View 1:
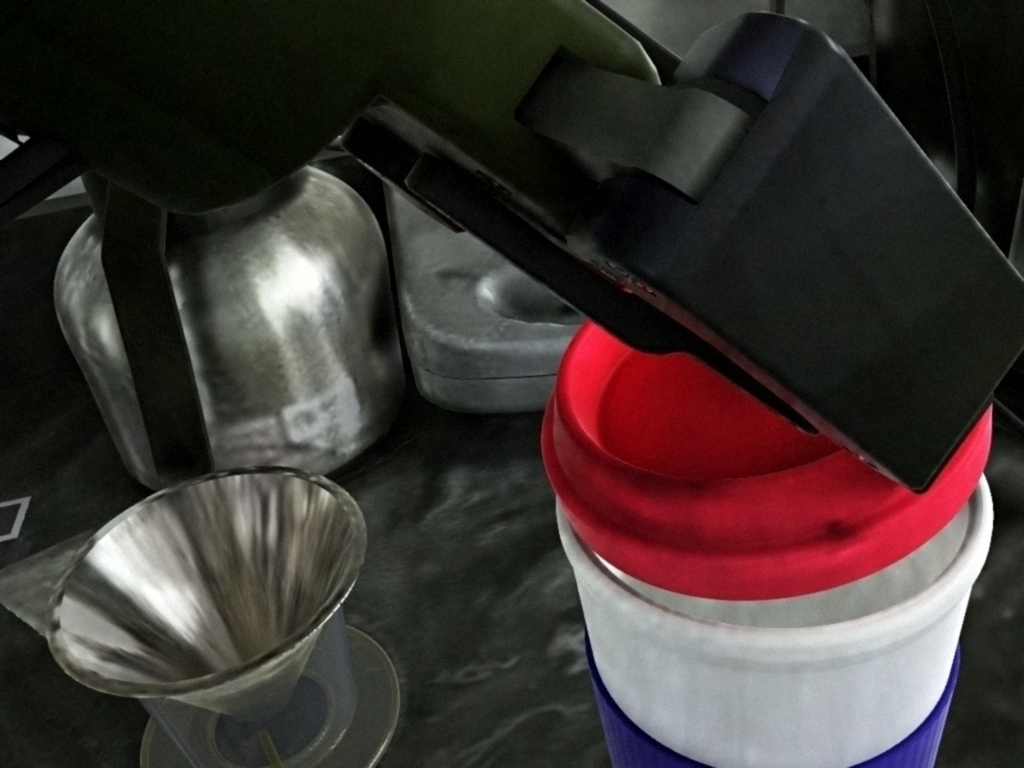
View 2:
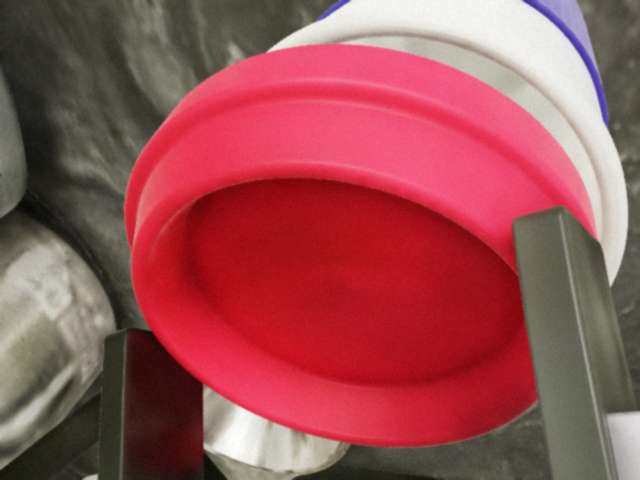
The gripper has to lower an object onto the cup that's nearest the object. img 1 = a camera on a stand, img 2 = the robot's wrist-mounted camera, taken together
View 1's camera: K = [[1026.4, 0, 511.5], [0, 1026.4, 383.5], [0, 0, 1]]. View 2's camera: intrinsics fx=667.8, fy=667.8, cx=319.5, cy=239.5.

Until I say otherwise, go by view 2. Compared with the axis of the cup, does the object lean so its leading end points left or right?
left

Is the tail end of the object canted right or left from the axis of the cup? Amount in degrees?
right, 7 degrees

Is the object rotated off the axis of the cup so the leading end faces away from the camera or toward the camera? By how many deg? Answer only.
toward, 8 degrees

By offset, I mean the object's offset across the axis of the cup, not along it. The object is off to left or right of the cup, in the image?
Left

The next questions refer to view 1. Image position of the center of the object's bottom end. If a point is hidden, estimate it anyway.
(759, 430)

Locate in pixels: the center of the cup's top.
(763, 480)

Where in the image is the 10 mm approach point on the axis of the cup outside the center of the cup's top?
(763, 443)

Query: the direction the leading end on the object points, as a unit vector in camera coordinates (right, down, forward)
[0.30, 0.75, 0.59]

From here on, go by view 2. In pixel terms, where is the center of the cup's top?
(396, 229)

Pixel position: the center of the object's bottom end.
(358, 246)

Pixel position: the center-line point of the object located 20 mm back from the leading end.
(337, 322)

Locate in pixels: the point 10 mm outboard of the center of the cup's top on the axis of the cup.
(385, 256)

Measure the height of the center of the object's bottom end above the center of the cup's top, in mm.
8.7 mm

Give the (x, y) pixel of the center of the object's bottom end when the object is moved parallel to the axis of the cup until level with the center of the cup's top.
(368, 223)

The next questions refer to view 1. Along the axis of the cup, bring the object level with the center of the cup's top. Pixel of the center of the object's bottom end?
(759, 462)

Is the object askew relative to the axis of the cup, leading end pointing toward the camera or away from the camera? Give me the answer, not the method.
away

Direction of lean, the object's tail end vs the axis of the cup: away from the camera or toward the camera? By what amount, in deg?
toward, 6 degrees

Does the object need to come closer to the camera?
Yes.

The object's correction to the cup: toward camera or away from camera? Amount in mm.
Toward camera, 6.0 mm.
